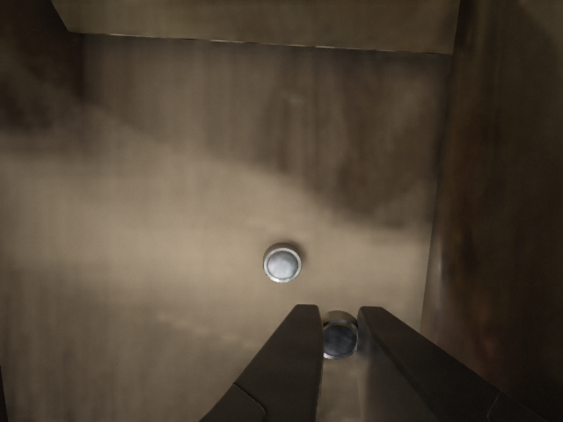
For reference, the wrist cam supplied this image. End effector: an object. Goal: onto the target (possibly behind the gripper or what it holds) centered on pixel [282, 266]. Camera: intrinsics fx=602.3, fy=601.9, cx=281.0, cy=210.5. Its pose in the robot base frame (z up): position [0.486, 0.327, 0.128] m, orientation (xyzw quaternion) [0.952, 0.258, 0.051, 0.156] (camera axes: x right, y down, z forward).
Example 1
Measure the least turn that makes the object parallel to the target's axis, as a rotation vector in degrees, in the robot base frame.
[0, 0, 0]
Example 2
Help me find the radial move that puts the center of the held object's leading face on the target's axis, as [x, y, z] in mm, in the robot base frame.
[-8.8, -3.1, 0.0]
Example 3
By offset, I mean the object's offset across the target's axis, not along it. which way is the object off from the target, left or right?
right
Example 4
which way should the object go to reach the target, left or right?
left
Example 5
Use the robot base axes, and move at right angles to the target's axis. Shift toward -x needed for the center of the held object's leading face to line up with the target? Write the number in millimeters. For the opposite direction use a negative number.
9
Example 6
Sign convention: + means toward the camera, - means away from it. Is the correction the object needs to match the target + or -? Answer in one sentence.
The correction is +.
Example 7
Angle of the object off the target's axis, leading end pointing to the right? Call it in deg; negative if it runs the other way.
0
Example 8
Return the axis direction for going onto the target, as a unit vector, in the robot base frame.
[0.00, 0.00, -1.00]
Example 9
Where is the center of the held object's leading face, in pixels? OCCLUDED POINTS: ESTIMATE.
(335, 330)
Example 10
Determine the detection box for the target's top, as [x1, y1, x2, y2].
[263, 248, 302, 284]
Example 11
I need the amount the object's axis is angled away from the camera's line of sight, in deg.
31
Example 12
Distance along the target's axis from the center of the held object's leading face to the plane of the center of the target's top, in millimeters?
25 mm
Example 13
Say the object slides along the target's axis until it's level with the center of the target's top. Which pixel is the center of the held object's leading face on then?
(324, 273)
